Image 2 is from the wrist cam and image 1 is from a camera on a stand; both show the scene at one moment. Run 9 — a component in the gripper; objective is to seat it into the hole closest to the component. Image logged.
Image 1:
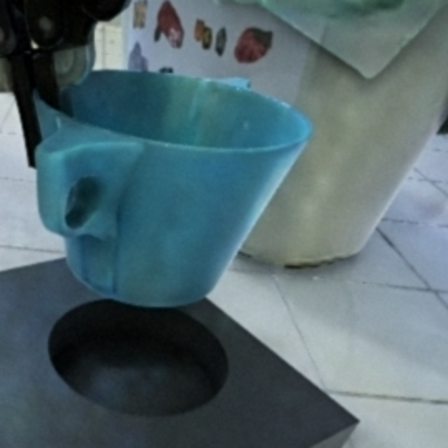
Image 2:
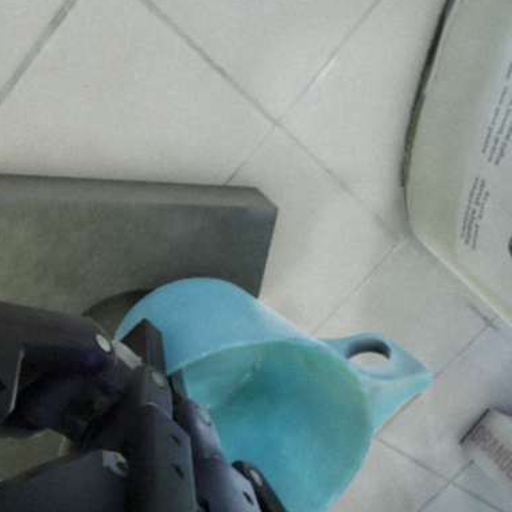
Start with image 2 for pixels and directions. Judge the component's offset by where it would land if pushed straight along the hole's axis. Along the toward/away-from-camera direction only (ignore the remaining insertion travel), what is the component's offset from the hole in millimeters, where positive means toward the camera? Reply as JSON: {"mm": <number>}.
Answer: {"mm": 18}
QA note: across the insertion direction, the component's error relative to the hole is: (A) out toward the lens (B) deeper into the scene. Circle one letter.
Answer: A
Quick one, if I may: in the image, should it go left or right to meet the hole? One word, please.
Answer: left
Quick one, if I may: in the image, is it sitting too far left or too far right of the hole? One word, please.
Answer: right
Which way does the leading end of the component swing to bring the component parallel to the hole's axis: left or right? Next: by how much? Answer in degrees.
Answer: 0°
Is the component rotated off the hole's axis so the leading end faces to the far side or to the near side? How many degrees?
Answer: 0°
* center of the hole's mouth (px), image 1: (138,349)
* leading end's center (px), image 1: (142,265)
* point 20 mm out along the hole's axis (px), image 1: (146,311)
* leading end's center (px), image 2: (188,343)
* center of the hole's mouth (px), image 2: (138,358)
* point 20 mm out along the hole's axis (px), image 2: (146,386)
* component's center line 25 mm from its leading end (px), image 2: (204,381)
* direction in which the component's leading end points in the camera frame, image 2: [-0.26, -0.42, 0.87]
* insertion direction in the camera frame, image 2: [-0.25, -0.42, 0.87]
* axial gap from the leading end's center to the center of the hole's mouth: 23 mm
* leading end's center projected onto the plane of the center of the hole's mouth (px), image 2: (176,313)
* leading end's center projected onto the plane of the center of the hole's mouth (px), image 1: (133,309)
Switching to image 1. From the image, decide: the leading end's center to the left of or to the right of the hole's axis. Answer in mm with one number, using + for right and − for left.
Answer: -6
